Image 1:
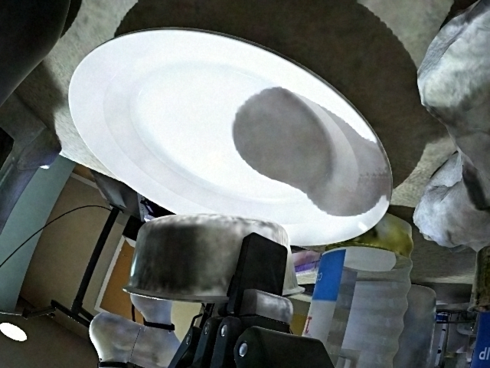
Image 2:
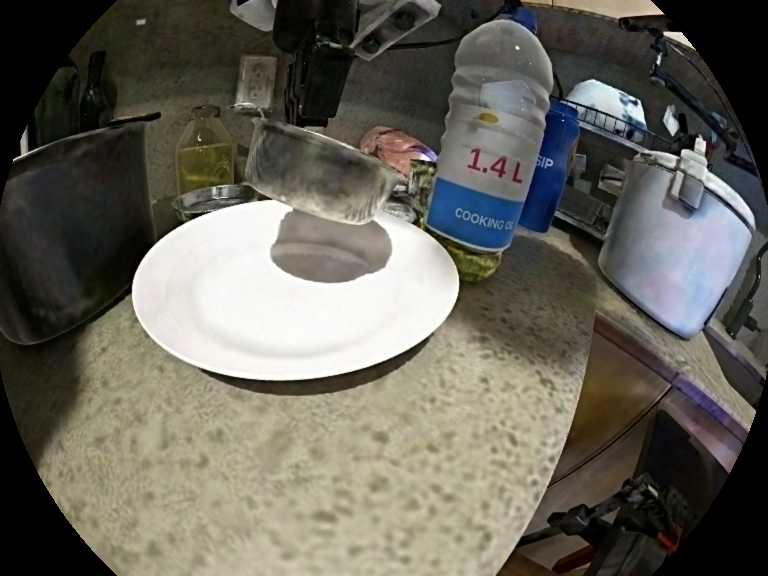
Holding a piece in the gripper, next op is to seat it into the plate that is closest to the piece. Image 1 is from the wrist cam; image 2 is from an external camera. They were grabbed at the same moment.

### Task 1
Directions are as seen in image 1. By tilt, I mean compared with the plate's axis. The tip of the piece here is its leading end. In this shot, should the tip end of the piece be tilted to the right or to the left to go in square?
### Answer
It should be tilted to the right.

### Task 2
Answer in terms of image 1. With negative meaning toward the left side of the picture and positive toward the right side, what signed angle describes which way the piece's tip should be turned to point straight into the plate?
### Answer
+19°

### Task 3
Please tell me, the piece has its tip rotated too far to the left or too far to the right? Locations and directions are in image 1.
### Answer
Too far to the left.

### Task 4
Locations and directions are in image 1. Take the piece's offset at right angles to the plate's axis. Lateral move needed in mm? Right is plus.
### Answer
-10.7 mm

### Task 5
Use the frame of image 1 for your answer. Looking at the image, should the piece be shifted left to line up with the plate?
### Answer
Yes

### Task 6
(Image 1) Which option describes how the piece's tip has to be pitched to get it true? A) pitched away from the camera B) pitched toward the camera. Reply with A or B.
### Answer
A
